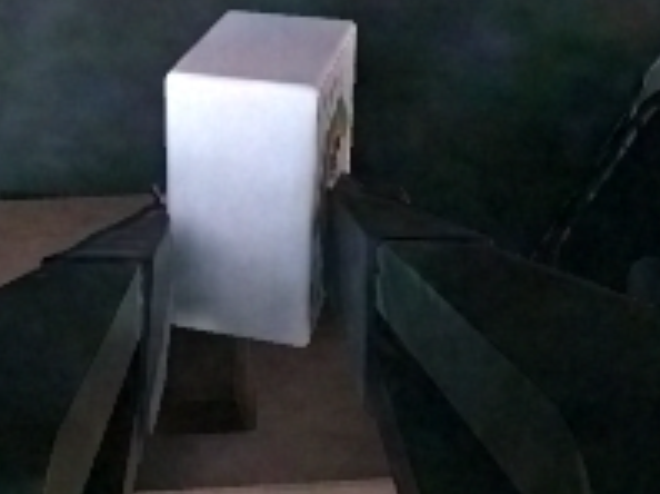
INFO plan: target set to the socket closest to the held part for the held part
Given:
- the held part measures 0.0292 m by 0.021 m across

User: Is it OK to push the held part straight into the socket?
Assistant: No. Tilt the held part's tail end 3.0° towards the camera, pivoting on its leading end. Roll it 20.8° counterclockwise, as seen from its tail end. Shift the held part 12.3 mm left and 2.9 mm towards the camera. Then push it straight in.
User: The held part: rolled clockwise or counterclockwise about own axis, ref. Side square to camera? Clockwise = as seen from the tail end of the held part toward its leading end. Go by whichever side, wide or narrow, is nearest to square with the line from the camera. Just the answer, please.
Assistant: Clockwise
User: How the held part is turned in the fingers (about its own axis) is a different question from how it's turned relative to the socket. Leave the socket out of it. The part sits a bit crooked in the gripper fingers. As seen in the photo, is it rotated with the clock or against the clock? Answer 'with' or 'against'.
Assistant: with
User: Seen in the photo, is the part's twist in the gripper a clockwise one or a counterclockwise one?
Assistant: It's a clockwise twist.
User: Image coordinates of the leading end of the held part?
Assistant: (262, 284)
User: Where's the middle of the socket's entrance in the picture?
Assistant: (178, 364)
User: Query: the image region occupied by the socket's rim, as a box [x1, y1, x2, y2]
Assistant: [103, 302, 264, 439]
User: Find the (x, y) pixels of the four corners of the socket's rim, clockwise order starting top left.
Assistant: (106, 308), (241, 302), (264, 430), (103, 439)
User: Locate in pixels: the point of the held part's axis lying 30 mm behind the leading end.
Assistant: (266, 90)
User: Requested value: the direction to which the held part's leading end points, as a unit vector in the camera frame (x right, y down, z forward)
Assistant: [0.00, 0.93, 0.37]
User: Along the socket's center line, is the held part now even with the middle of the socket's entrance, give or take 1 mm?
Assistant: No
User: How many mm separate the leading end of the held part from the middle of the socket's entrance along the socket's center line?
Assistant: 12.1 mm
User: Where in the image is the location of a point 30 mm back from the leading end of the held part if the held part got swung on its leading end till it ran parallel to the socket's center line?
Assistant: (264, 95)
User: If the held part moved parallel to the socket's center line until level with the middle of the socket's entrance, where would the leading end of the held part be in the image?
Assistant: (261, 352)
